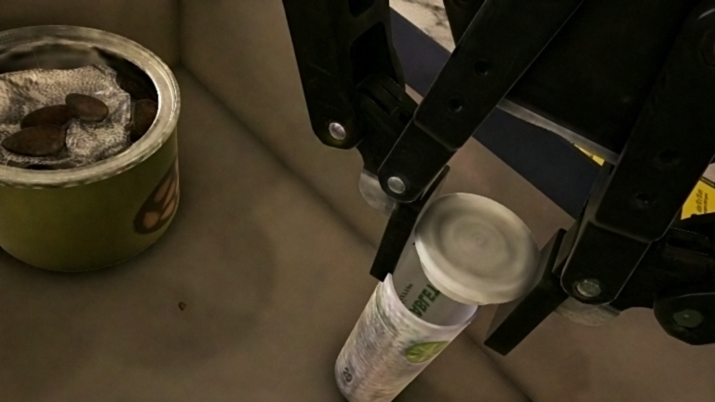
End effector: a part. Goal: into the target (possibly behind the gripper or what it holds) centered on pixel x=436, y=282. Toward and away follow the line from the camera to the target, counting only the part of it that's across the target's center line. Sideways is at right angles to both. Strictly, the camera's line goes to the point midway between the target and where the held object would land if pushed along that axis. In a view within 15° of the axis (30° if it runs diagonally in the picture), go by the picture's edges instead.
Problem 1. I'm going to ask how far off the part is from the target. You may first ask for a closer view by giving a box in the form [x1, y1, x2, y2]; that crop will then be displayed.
[340, 190, 550, 400]
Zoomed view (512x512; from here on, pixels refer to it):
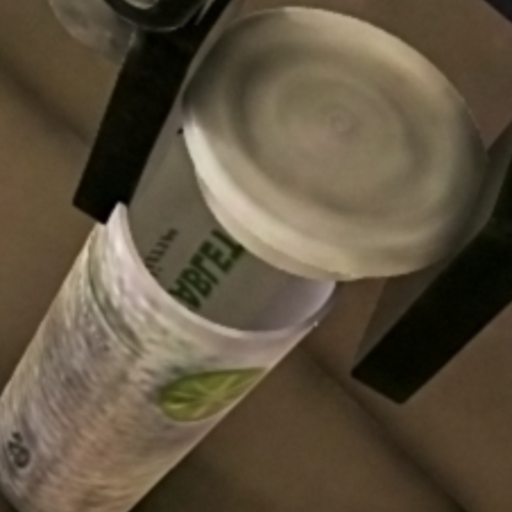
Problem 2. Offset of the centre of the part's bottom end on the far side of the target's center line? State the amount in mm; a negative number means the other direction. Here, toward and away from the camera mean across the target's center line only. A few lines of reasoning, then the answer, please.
Lower end at [306, 176], target at [234, 224]
Gap along the axis ≈ 10.1 mm
Pushed straight in, it lands at [273, 217]
Its miss has a component of 29.2 px further from the camera
Scale that way ≈ 6.42 px/mm
Offset = 29.2 / 6.42 = 4.5 mm
So: 4.5
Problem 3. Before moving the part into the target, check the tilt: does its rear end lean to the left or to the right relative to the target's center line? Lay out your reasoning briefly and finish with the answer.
Lower end at [306, 176]
10 mm back along its center line: [337, 127]
If it were straight, that would be at [342, 130]
The difference has a component of 5.8 px to the left
At about 9.24 px/mm, that's 5.8 / 9.24 = 0.6 mm
Its rear end leans asin(0.6 / 10) = 3° that way, so its lower end points to the right
So: Left
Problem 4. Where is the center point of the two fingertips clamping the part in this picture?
[257, 252]
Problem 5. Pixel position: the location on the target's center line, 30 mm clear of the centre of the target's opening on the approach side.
[338, 85]
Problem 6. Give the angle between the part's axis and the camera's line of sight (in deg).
41
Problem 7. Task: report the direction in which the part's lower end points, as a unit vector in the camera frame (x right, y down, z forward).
[-0.18, 0.64, 0.74]
